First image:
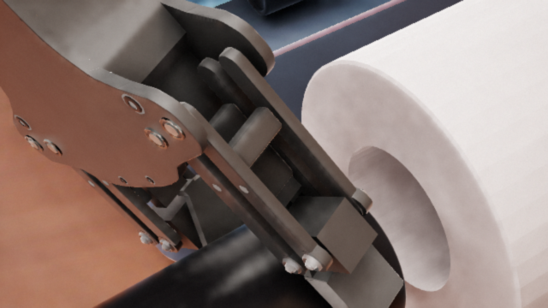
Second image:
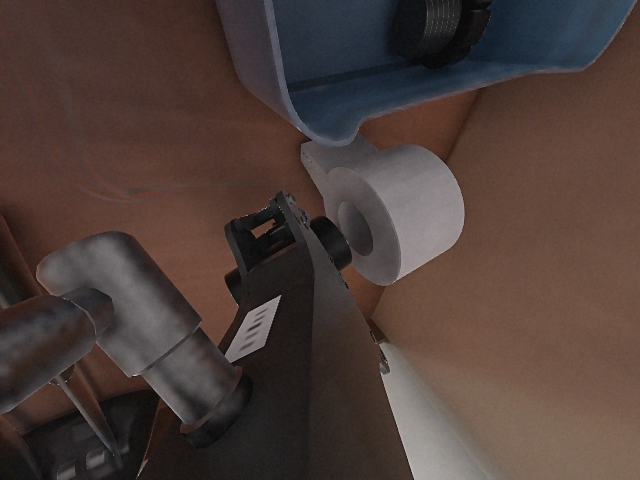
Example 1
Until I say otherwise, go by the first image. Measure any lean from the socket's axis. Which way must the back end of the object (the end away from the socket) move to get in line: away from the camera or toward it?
Away from the camera
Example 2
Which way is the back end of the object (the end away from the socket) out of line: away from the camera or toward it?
Toward it
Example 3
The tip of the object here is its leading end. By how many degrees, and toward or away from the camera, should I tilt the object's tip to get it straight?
7.4 degrees, toward the camera.
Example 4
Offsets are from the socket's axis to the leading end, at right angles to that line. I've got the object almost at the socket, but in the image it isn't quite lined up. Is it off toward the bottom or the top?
bottom
